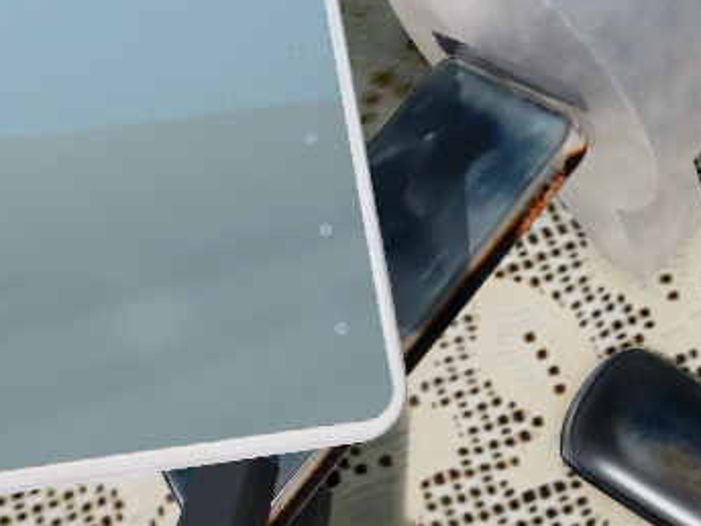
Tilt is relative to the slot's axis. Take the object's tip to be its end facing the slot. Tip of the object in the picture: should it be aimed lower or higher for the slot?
lower
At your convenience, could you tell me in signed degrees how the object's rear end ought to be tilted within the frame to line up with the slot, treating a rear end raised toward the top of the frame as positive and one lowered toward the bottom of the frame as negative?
+7°
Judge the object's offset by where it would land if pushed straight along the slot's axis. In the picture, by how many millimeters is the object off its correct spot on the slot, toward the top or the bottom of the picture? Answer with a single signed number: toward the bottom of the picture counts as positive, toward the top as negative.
+7.9 mm
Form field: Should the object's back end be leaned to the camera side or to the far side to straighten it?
The back end should be leaned 10° to the camera side.
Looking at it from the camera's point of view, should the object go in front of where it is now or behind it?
behind
